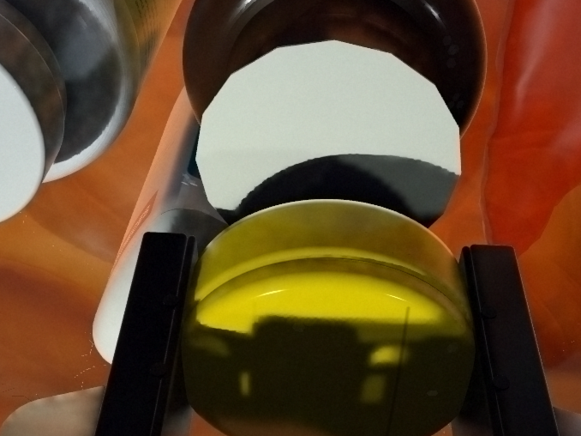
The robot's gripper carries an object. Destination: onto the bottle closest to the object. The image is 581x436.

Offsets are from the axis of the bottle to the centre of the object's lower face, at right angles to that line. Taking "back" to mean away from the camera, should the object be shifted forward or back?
forward
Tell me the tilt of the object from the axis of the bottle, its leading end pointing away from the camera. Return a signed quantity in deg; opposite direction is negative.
-5
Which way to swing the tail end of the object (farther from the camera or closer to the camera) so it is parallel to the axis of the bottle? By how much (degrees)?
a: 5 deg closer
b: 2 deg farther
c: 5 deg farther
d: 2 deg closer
a
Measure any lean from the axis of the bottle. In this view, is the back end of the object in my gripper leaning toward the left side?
No
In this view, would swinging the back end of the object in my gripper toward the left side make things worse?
No
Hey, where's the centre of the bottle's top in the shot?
(327, 166)
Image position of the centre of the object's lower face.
(326, 303)
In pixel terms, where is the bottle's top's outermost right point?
(461, 173)
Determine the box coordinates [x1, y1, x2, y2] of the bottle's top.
[197, 40, 461, 266]
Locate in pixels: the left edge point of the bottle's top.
(195, 160)
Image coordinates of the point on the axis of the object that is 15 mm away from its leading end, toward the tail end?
(325, 389)
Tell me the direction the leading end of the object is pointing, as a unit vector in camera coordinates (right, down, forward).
[0.03, -0.71, 0.71]
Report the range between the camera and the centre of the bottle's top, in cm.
10.8 cm
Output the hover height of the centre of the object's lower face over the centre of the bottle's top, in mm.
9 mm
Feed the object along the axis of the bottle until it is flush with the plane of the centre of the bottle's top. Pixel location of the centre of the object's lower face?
(328, 263)
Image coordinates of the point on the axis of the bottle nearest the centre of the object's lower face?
(325, 204)
